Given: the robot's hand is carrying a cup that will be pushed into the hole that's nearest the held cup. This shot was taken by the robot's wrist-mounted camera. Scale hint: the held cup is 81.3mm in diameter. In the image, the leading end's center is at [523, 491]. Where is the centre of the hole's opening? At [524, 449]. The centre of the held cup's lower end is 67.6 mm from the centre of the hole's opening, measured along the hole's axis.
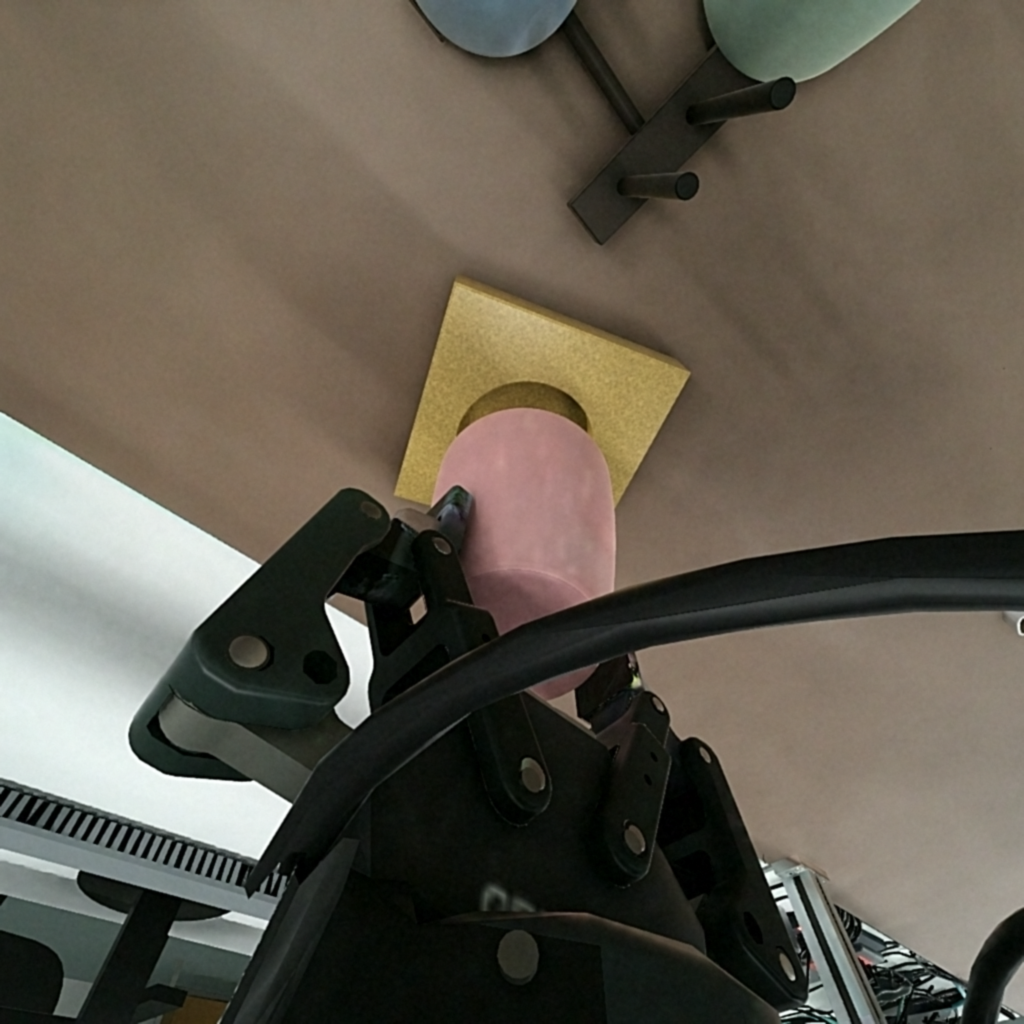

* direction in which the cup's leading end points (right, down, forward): [0.04, -0.46, 0.89]
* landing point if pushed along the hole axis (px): [517, 432]
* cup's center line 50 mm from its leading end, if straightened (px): [530, 555]
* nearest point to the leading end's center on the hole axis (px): [532, 510]
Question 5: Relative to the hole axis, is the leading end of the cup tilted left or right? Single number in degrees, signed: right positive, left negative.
4
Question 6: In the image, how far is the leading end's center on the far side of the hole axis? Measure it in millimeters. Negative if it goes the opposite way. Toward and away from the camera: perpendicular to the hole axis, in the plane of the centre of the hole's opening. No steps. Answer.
-11.2
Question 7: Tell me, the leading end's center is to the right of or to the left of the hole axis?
left
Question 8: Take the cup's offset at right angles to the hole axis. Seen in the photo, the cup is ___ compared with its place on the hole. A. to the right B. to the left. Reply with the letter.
B
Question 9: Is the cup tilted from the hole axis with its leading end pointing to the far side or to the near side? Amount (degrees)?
far side, 6 degrees
